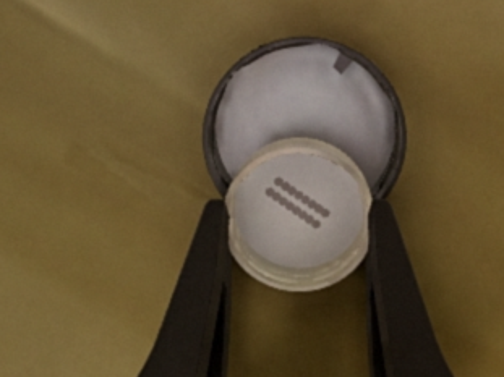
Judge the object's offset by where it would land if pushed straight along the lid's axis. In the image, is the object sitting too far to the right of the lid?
No

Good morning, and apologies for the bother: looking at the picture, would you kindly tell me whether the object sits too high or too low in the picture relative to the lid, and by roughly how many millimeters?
Too low, by 13.3 mm

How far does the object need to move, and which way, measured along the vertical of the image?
13.3 mm toward the top

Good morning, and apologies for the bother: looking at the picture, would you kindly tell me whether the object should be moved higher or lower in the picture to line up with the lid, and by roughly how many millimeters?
Higher, by 13.3 mm
